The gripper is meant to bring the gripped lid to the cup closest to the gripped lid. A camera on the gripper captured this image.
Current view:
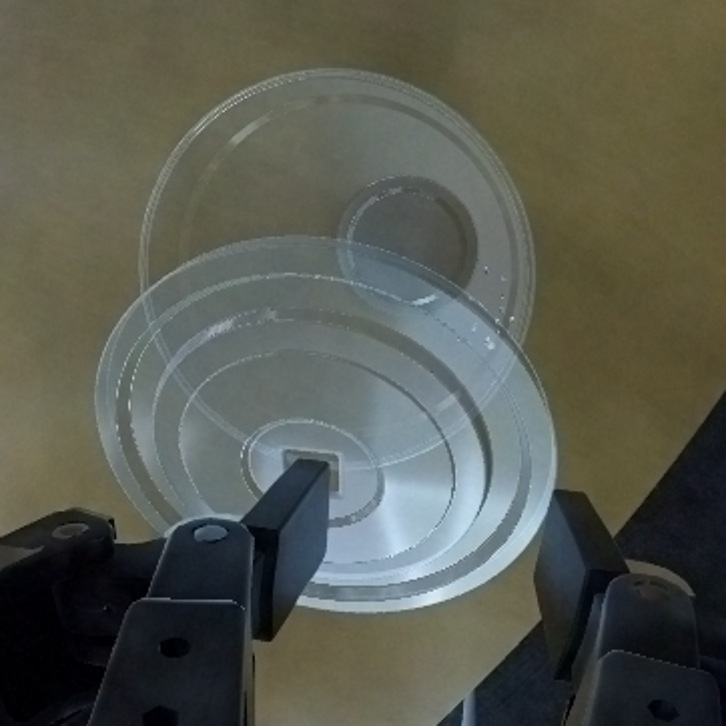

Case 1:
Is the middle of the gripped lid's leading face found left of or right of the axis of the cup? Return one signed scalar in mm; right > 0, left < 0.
+5.5
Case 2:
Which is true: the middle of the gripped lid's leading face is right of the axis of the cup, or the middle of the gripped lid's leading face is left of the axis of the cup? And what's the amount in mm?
5.5 mm right
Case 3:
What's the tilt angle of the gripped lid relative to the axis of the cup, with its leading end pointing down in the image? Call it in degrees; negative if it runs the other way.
-16
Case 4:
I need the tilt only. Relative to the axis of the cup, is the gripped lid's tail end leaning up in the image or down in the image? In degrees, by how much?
16° down
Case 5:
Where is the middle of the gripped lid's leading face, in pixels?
[316, 461]
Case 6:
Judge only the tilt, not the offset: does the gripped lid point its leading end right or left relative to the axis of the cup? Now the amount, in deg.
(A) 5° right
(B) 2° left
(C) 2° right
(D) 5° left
D
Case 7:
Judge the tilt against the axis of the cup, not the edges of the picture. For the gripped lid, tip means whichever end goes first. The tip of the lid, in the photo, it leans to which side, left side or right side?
left
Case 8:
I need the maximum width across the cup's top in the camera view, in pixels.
409
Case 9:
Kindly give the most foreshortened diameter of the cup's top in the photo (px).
392
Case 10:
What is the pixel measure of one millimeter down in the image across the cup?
4.4
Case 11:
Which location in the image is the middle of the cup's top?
[315, 277]
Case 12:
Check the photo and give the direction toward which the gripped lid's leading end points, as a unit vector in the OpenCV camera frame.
[0.18, -0.68, 0.71]
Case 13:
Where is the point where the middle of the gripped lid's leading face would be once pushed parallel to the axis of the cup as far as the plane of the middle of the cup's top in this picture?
[339, 430]
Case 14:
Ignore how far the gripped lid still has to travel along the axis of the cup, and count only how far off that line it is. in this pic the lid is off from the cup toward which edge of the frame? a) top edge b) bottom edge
b
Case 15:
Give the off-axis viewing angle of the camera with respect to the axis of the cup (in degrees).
20
